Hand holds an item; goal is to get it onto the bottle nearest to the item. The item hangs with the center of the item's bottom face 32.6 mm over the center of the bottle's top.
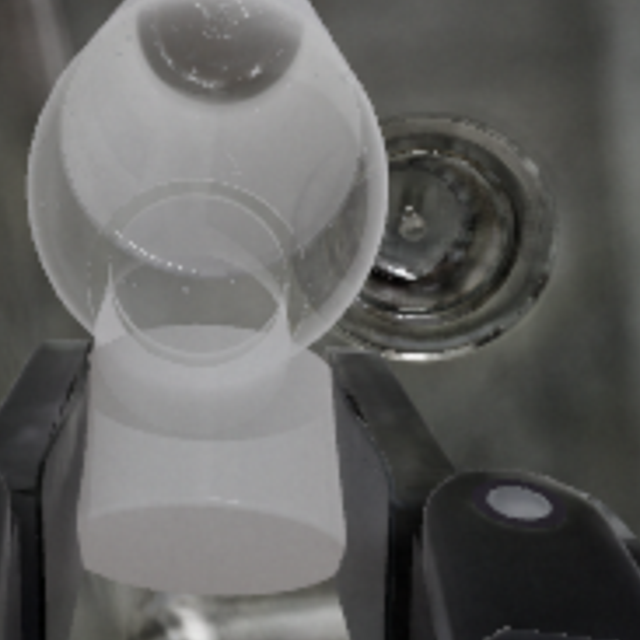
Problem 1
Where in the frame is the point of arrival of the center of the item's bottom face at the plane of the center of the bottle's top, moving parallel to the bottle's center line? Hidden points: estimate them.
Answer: [211, 270]
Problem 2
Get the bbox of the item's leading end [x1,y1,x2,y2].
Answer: [76, 325, 337, 441]
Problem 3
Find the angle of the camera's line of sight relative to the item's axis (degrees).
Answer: 65°
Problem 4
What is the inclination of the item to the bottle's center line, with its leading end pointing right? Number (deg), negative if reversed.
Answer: -2
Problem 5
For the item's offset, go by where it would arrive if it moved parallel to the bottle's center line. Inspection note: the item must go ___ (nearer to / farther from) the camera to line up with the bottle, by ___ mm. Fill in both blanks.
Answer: Farther from, 3.0 mm
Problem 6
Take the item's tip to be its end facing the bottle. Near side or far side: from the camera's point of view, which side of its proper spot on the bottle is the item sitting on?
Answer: Near side
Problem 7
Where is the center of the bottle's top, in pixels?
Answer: [196, 288]
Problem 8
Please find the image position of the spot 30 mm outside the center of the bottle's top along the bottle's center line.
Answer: [187, 398]
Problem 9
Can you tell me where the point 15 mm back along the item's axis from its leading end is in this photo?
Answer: [204, 527]
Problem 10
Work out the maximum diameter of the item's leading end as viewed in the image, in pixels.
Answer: 261 px
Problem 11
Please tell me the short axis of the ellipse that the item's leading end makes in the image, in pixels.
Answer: 116 px
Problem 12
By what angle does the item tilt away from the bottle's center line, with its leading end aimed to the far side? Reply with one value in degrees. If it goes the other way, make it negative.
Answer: -34
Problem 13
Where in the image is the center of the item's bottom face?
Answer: [205, 388]
